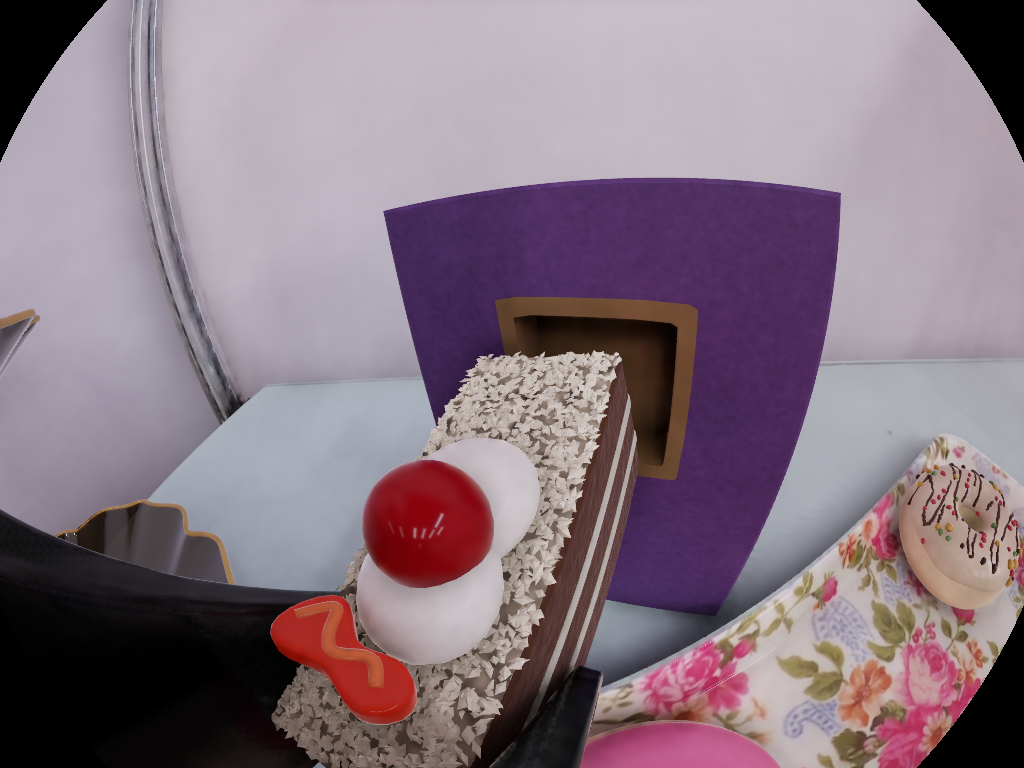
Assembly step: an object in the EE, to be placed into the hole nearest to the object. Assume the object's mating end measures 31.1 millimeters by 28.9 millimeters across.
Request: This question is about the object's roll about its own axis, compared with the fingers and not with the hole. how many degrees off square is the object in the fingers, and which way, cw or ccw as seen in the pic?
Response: 5.4° ccw
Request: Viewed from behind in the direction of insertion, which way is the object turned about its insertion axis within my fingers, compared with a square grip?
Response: Anticlockwise
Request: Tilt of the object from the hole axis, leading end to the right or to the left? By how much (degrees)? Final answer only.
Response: 4.5 deg left
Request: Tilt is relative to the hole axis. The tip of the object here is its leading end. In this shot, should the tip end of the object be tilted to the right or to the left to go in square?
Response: It should be tilted to the right.
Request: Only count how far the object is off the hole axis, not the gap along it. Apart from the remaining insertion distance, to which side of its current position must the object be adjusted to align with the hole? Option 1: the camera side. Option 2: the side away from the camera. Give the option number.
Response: 1
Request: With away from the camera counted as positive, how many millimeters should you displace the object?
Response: -2.1 mm
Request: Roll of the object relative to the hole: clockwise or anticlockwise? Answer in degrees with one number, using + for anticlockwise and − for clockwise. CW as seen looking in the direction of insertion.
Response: 6.8
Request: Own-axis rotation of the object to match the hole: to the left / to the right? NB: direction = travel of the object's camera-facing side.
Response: right
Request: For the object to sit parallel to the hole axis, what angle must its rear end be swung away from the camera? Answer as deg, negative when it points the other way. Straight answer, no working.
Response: -11.3
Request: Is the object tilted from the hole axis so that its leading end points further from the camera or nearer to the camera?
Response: nearer
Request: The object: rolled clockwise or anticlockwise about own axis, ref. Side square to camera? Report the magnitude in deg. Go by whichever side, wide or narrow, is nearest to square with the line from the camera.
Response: 27.9 deg anticlockwise
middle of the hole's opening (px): (594, 395)
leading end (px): (564, 409)
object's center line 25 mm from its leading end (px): (522, 516)
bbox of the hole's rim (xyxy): [513, 314, 677, 466]
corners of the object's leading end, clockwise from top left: (476, 351), (623, 345), (641, 460), (523, 451)
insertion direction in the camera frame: [0.39, -0.50, 0.78]
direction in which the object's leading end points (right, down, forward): [0.36, -0.67, 0.65]
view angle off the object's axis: 49.3 deg
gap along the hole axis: 6.0 mm
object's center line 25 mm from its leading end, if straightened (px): (517, 497)
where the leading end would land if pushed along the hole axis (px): (572, 393)
